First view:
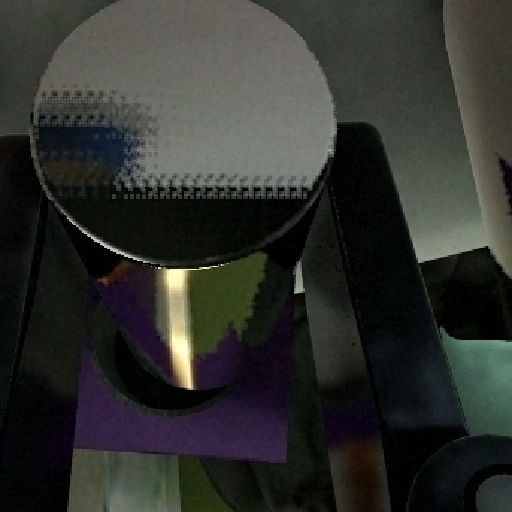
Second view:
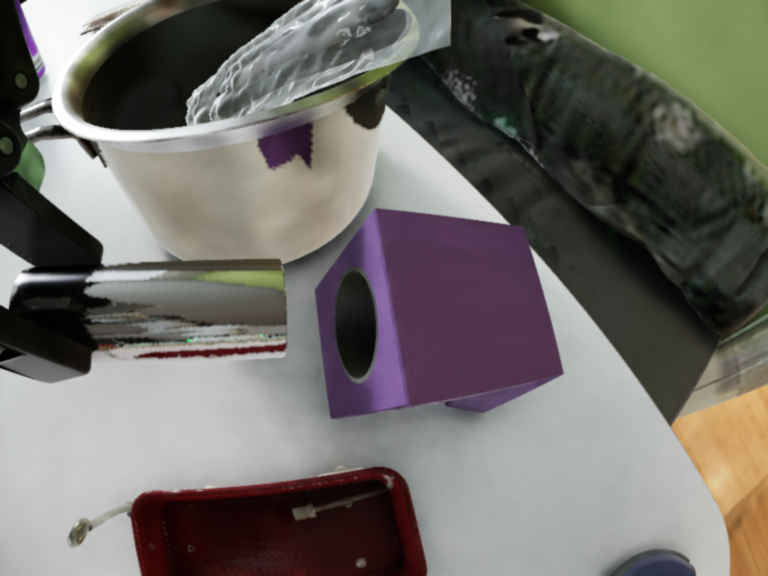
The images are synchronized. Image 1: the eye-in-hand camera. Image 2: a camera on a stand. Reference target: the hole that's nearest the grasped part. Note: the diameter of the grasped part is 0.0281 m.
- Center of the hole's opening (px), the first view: (171, 330)
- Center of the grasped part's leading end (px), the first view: (198, 312)
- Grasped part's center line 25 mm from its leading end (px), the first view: (195, 275)
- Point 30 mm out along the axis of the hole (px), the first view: (161, 309)
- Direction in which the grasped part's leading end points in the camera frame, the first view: [-0.01, 0.27, 0.96]
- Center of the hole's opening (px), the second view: (353, 324)
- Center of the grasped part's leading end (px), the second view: (280, 307)
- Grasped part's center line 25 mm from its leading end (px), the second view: (194, 311)
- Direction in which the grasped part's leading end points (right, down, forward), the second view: [0.93, -0.03, 0.37]
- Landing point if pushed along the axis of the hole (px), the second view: (349, 306)
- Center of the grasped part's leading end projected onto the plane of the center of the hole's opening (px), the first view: (201, 326)
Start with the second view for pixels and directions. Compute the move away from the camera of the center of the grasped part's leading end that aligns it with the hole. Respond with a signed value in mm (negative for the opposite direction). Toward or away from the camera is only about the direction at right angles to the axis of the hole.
-2.9
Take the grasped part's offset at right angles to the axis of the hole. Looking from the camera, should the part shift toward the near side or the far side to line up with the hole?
Near side
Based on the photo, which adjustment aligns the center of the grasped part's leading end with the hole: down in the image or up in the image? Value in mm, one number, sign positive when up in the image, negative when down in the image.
-5.4
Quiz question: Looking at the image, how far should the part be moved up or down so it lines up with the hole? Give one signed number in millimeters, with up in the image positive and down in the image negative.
-5.4 mm
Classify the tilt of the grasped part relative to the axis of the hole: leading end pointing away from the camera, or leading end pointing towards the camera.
Towards
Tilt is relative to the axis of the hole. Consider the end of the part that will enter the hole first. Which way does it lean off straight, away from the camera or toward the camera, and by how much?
Toward the camera, 5°
